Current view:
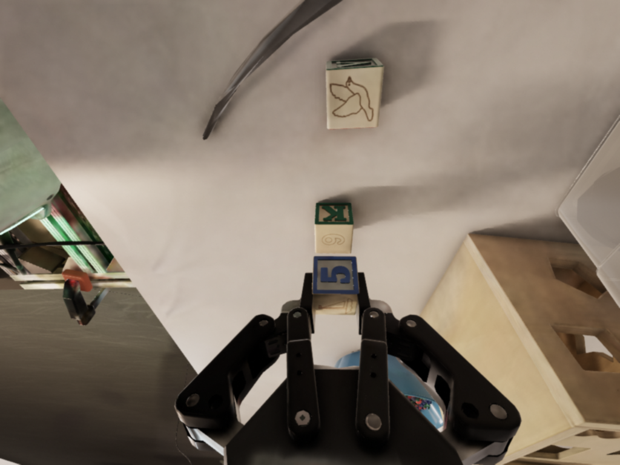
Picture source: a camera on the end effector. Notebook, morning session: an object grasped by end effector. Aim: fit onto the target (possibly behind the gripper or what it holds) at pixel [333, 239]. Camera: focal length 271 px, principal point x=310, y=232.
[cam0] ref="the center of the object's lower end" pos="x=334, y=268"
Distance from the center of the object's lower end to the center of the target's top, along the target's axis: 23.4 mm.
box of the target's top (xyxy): [314, 223, 354, 254]
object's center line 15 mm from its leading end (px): x=334, y=286
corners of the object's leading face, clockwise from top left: x=313, y=255, x=356, y=255, x=353, y=279, x=314, y=278
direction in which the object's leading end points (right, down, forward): [0.04, -0.76, 0.65]
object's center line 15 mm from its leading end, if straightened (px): x=334, y=284

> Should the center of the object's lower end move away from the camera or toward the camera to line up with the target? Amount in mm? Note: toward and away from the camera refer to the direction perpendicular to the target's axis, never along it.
7 mm toward

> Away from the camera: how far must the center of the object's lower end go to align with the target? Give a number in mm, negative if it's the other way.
-7

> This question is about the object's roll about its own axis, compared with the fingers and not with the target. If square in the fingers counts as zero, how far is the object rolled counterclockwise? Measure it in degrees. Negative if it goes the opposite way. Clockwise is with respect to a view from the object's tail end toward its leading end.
-2

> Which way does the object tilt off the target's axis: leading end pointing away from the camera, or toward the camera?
toward

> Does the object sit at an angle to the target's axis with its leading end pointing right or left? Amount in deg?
0 deg
